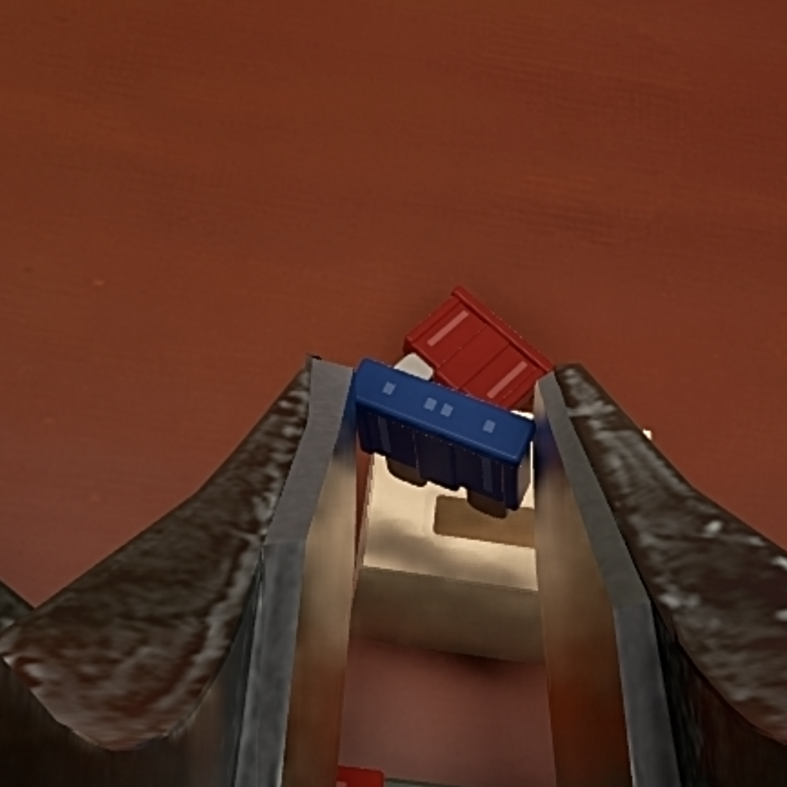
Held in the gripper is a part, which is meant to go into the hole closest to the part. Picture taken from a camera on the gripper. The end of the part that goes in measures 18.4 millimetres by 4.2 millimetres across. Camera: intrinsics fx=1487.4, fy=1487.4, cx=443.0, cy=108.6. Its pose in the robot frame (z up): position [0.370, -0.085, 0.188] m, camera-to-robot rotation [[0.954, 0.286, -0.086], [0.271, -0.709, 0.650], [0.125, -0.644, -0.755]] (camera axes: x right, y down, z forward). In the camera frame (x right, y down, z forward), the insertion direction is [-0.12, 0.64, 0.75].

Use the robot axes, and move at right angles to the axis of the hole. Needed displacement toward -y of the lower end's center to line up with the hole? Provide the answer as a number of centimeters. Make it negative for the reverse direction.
-0.70

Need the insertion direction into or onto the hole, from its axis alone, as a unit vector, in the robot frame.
[0.00, 0.00, -1.00]

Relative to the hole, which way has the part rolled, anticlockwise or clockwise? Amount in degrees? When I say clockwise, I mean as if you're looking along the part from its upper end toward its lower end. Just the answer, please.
19 deg clockwise

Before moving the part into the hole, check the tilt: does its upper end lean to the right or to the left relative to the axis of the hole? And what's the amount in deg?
10 deg left

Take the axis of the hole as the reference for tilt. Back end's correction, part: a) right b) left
a

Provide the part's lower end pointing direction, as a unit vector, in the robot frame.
[0.17, 0.05, -0.98]

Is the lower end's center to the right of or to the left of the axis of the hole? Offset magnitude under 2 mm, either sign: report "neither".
Left

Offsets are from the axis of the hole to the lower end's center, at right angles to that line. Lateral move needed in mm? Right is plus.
8.2 mm

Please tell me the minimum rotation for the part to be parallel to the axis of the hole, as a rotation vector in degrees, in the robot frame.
[-3, 10, 0]

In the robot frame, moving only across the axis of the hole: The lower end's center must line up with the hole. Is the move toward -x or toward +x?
+x

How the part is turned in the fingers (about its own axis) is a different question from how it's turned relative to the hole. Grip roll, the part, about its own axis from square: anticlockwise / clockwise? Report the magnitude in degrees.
25 deg clockwise

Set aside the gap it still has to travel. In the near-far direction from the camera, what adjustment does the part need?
Move it farther from the camera.

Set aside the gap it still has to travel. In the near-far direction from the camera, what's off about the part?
It's too near the camera.

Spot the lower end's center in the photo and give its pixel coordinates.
(448, 496)

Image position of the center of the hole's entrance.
(514, 525)

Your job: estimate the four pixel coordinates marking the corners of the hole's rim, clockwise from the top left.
(436, 493), (594, 516), (592, 557), (432, 533)

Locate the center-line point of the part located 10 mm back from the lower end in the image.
(443, 453)

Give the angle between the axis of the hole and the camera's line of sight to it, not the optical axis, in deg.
27

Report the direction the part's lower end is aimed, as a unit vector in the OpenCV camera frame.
[0.05, 0.65, 0.76]

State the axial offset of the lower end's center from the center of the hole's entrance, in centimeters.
1.58

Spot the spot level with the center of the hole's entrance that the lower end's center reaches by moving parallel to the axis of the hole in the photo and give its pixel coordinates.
(431, 556)
